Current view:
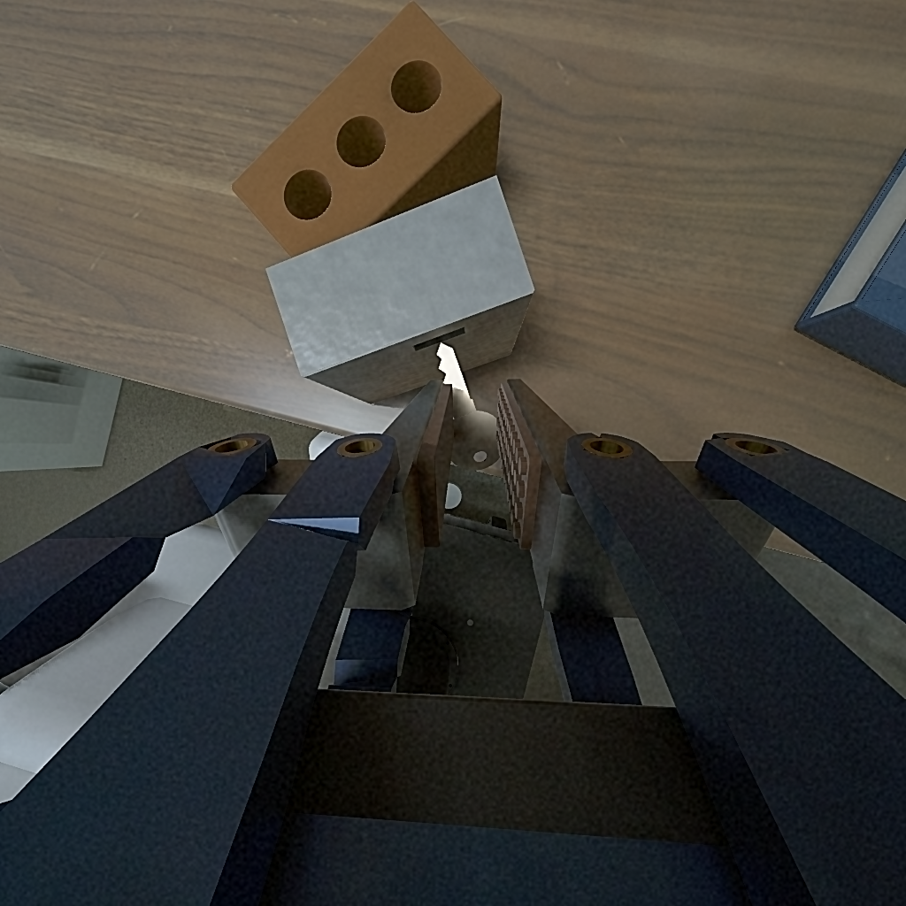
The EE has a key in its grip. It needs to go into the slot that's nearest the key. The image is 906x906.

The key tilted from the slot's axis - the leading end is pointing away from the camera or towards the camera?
Towards
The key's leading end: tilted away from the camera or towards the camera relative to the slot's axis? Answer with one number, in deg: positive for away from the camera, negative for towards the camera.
-8
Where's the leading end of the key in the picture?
(441, 343)
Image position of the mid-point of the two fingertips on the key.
(474, 414)
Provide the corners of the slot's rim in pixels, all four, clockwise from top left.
(412, 346), (464, 326), (465, 333), (415, 351)
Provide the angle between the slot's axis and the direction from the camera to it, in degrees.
69°
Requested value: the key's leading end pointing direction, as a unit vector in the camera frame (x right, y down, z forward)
[-0.32, -0.94, -0.13]
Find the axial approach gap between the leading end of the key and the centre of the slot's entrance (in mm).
1.6 mm
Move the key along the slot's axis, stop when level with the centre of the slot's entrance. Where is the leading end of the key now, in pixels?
(440, 339)
